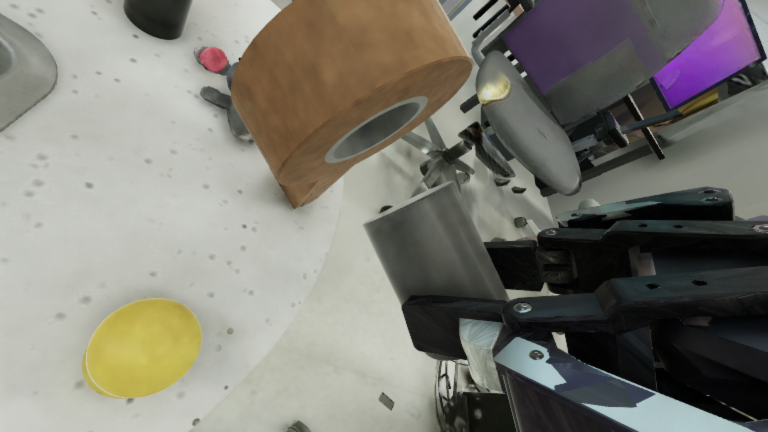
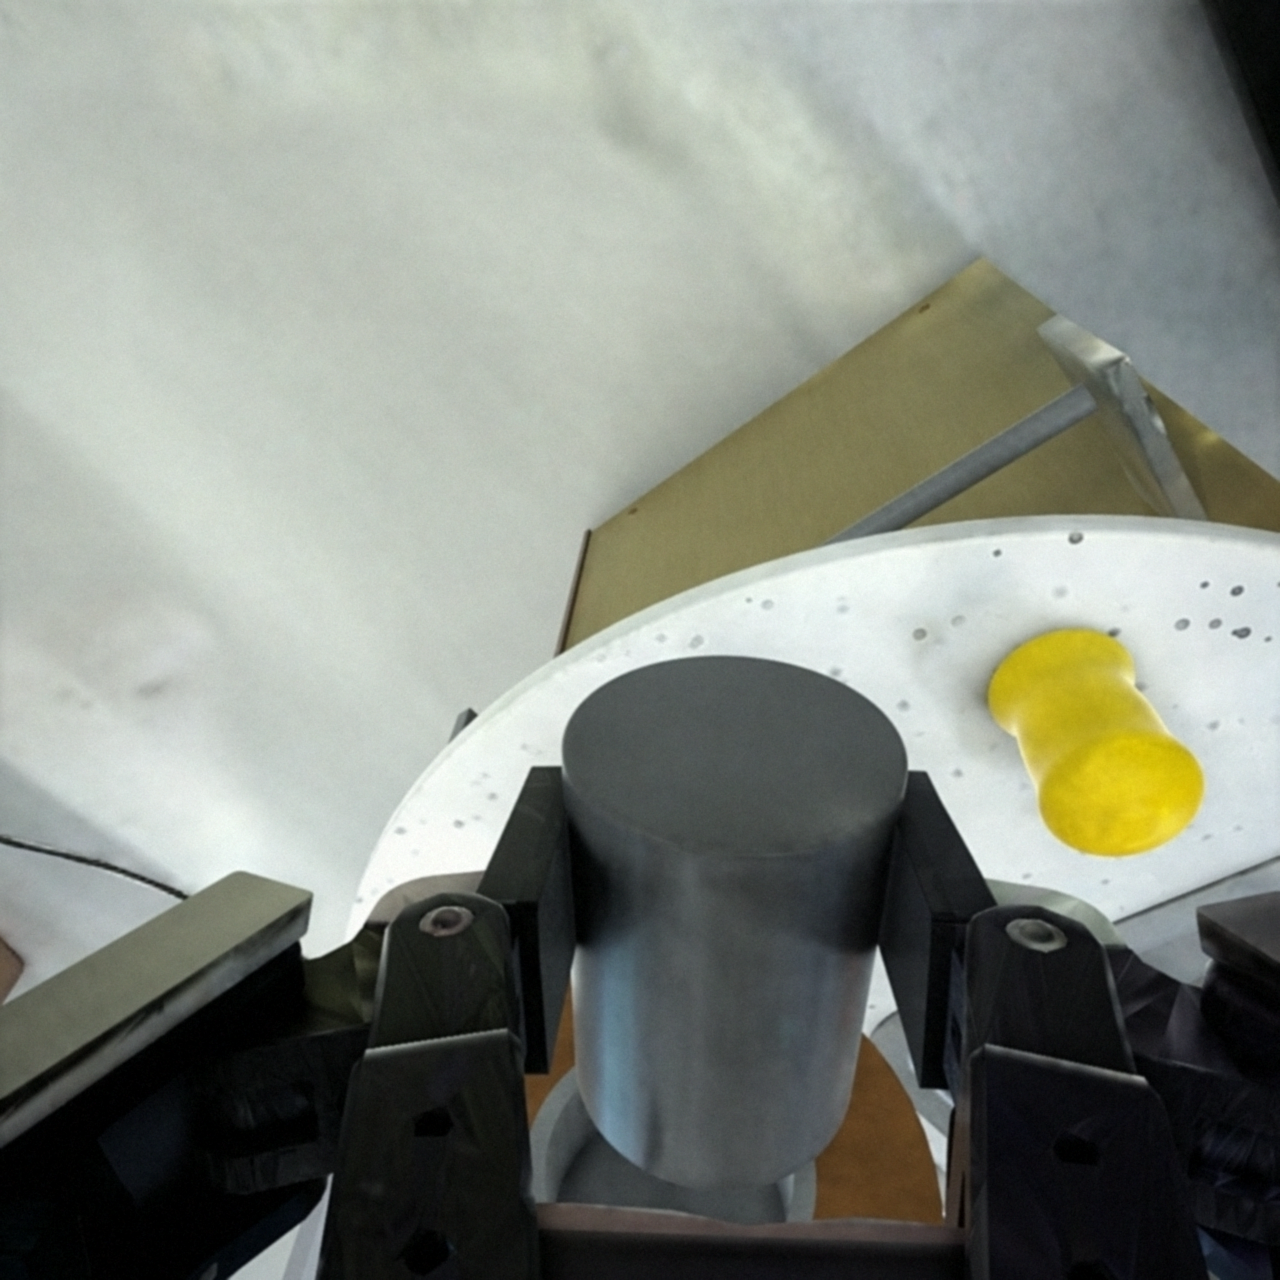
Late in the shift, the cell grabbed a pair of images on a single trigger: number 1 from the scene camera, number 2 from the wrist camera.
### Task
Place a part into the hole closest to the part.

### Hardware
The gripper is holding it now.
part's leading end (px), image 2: (712, 1057)
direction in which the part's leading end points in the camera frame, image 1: [-0.44, -0.90, -0.06]
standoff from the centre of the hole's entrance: 33.6 mm
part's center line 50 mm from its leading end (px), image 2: (726, 808)
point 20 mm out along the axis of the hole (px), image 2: (667, 1099)
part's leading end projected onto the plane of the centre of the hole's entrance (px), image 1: (367, 134)
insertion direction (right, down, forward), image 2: [0.02, 0.84, 0.55]
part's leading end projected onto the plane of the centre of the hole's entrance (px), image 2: (708, 1167)
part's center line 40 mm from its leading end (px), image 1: (446, 284)
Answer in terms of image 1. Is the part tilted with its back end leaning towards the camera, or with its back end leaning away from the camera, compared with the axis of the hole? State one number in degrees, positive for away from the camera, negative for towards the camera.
2
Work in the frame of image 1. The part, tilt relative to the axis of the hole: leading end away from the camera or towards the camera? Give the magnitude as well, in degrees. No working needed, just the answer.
towards, 2°
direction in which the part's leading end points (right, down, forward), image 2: [0.00, 0.88, 0.48]
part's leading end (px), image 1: (406, 202)
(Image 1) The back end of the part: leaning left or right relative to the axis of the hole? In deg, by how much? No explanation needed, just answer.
left, 5°
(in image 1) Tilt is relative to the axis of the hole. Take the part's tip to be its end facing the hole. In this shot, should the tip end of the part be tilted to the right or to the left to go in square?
It should be tilted to the left.
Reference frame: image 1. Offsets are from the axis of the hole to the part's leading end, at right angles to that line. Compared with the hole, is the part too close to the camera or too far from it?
Too close
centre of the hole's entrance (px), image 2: (668, 1162)
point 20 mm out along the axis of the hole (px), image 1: (399, 171)
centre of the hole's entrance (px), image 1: (376, 132)
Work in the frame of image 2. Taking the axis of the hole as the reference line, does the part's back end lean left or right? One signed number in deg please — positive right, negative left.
1
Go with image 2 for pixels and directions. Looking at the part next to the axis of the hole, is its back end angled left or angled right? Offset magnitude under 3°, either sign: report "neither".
neither
